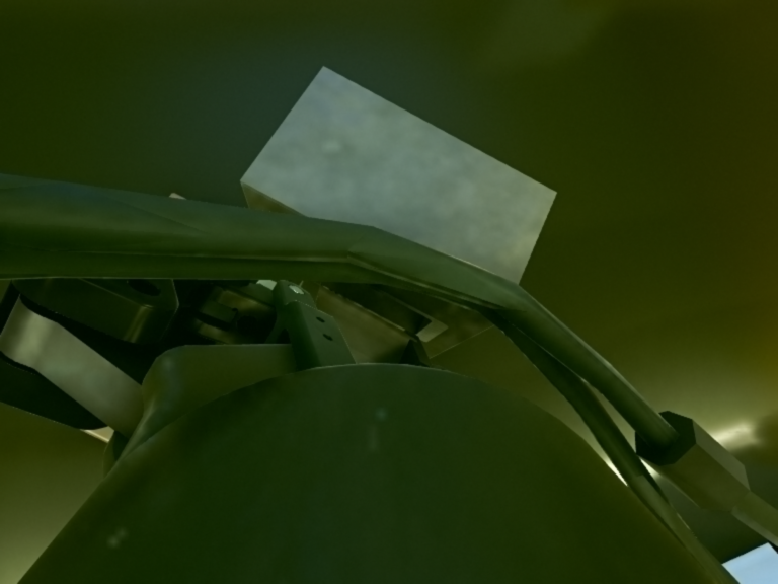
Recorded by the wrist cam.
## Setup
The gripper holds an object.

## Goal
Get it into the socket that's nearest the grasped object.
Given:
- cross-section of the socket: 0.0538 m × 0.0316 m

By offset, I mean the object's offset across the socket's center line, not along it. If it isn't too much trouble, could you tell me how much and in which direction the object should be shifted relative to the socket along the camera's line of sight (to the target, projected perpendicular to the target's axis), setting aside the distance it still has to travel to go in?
7.8 mm away from the camera
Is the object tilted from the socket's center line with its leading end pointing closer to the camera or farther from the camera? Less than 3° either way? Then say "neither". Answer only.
Farther
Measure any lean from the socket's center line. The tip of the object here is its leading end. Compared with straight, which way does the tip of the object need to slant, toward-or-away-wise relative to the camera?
Toward the camera
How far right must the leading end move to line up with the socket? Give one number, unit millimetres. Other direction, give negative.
-0.1
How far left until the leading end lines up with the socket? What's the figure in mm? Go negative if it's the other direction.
0.1
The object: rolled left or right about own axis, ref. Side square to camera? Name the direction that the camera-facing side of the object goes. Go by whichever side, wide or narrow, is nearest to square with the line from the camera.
Right
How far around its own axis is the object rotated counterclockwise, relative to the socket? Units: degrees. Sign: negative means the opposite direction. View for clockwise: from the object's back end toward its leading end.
-11
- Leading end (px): (359, 315)
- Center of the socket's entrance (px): (368, 299)
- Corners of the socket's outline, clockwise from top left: (313, 257), (432, 320), (415, 334), (314, 280)
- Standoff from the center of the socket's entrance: 10.3 mm
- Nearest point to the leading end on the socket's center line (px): (357, 319)
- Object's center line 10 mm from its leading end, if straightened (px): (348, 337)
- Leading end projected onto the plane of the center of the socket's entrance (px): (371, 294)
